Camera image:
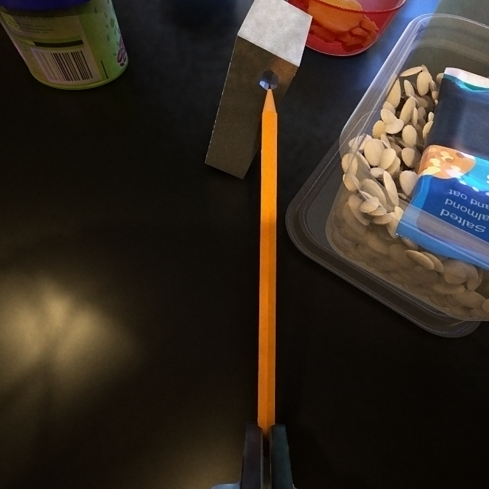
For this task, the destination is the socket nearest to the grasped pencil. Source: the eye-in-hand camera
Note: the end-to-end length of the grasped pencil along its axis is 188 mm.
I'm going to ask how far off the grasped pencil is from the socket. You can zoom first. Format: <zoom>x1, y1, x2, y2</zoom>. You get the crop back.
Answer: <zoom>220, 40, 330, 150</zoom>
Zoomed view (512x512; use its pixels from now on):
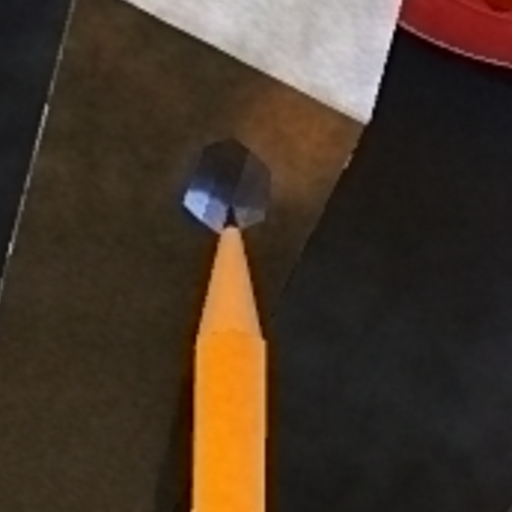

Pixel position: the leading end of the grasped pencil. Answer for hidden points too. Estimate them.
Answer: (231, 206)

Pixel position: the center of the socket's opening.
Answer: (226, 187)

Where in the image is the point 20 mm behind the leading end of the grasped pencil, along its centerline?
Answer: (229, 389)

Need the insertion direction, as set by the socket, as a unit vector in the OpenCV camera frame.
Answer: [0.24, -0.86, 0.45]

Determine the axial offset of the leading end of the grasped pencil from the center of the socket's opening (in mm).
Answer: 2.8

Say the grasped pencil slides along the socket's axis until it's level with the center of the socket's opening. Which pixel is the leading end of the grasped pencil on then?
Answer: (236, 190)

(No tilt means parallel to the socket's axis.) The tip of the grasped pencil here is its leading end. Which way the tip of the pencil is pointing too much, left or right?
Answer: It points too much to the left.

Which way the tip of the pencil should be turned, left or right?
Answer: It should be turned to the right.

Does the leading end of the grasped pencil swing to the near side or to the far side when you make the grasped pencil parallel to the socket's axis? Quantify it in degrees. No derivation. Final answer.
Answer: 18 degrees to the far side

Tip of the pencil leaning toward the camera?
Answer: Yes
